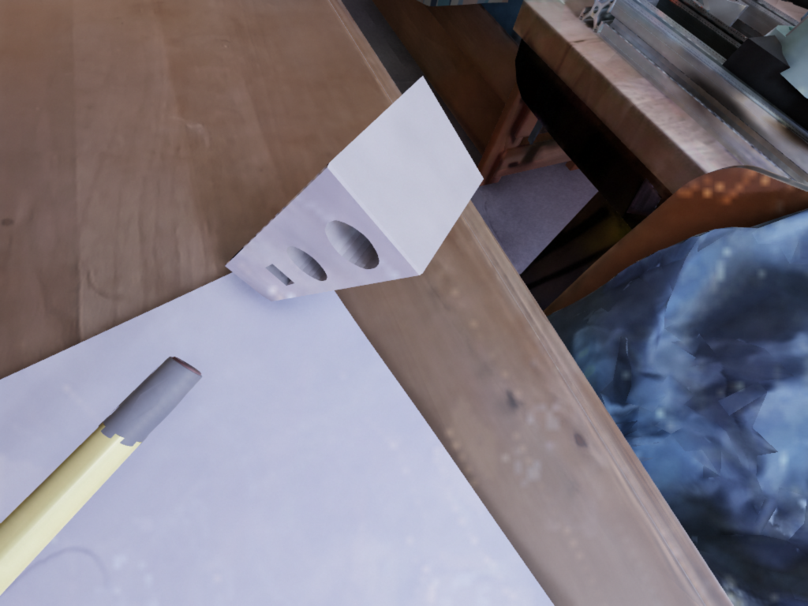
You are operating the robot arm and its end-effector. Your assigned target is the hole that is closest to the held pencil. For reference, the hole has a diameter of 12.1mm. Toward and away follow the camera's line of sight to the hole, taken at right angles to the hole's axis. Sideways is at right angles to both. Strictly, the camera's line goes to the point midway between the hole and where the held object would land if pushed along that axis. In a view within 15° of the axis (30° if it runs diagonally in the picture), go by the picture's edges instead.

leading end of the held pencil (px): (188, 364)
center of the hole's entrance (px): (306, 264)
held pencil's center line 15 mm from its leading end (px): (120, 434)
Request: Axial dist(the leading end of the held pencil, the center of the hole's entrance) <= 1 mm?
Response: no
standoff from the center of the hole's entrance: 32.5 mm
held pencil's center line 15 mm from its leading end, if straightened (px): (122, 435)
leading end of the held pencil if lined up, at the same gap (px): (206, 376)
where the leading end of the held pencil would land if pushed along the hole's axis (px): (292, 254)
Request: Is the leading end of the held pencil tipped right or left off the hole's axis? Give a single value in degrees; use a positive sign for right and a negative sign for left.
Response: 1
